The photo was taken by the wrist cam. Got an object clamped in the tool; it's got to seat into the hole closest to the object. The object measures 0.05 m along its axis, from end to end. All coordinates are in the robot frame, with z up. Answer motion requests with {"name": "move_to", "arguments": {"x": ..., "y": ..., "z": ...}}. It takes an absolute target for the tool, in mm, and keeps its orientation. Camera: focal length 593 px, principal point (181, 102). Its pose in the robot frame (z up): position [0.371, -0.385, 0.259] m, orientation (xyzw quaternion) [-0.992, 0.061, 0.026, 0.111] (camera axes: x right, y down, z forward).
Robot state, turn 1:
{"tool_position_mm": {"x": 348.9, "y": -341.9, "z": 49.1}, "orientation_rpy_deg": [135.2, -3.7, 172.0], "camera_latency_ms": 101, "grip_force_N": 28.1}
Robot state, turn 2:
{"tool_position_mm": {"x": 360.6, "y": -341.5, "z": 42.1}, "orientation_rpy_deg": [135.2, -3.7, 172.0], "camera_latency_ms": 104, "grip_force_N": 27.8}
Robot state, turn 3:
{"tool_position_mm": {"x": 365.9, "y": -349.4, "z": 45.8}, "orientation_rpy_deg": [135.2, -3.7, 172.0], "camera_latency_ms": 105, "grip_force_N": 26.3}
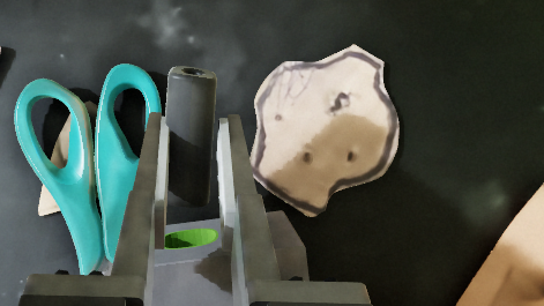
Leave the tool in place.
{"name": "move_to", "arguments": {"x": 365.9, "y": -349.4, "z": 45.8}}
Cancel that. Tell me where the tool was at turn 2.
{"x": 360.6, "y": -341.5, "z": 42.1}
